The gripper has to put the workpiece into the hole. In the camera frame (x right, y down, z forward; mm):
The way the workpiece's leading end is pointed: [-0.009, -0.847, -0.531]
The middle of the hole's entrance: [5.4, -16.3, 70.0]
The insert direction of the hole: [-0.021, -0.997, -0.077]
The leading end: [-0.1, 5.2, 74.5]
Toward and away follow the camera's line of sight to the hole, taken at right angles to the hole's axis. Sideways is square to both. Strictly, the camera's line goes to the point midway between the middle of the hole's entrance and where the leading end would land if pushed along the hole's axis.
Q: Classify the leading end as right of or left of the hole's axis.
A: Left
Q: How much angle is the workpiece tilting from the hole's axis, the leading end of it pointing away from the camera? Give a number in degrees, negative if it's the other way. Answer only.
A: -28
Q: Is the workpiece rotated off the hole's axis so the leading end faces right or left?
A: Right
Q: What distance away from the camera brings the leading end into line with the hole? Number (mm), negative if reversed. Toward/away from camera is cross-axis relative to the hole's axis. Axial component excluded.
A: -2.6
